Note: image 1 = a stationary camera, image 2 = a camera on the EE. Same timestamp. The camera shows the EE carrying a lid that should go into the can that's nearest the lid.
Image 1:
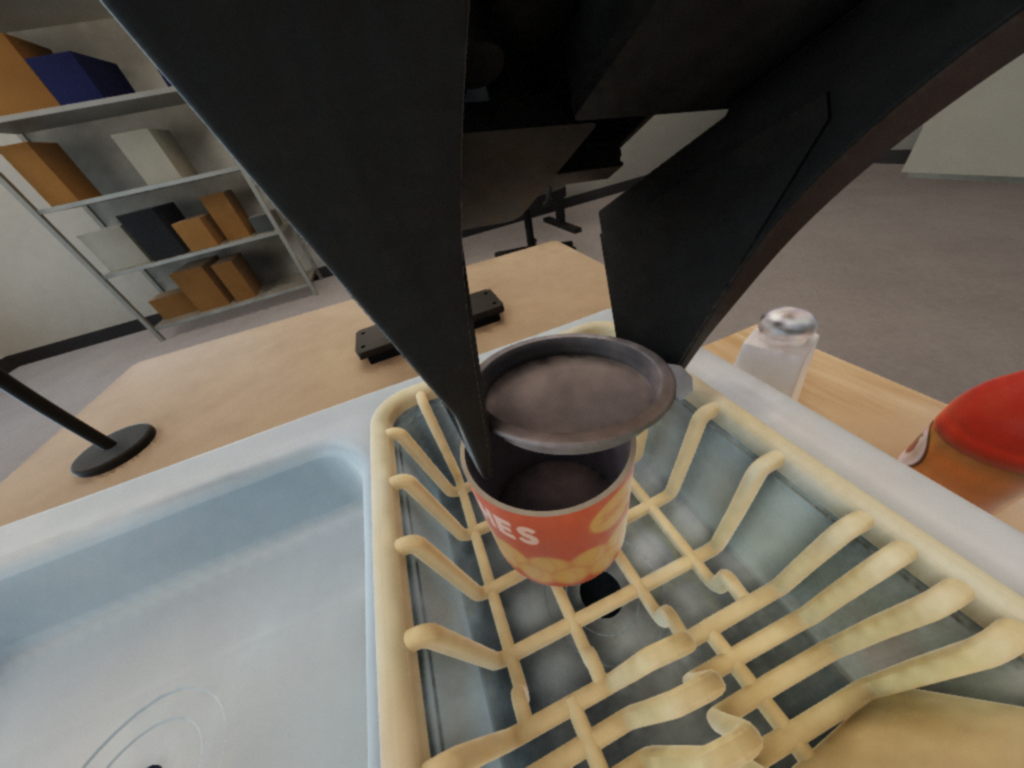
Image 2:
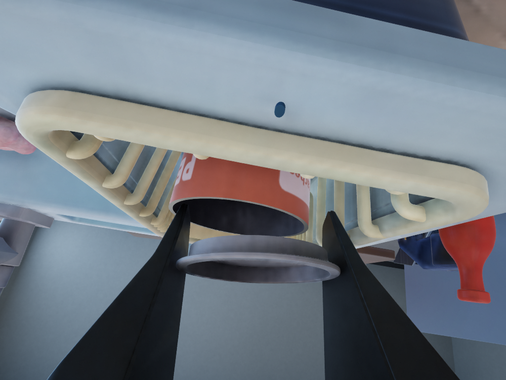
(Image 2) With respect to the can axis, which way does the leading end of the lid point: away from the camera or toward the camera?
away
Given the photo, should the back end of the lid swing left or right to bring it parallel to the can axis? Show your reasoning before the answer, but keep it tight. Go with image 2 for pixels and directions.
Leading end at (258, 253)
10 mm back along its center line: (257, 277)
If it were straight, that would be at (254, 277)
The difference has a component of 2.2 px right
At about 2.4 px/mm, that's 2.2 / 2.4 = 0.9 mm
Its back end leans asin(0.9 / 10) = 5° that way, so its leading end points left
Answer: left
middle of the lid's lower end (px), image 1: (565, 395)
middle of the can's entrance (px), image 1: (544, 435)
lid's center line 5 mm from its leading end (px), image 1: (565, 382)
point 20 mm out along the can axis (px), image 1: (537, 394)
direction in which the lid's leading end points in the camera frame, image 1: [0.13, 0.84, 0.53]
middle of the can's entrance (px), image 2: (238, 220)
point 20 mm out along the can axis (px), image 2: (231, 266)
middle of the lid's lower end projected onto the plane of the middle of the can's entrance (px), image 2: (262, 223)
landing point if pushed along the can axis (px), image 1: (568, 421)
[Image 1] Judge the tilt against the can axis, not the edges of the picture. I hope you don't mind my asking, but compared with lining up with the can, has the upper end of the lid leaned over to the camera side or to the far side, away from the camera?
Far side
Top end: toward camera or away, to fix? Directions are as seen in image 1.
toward
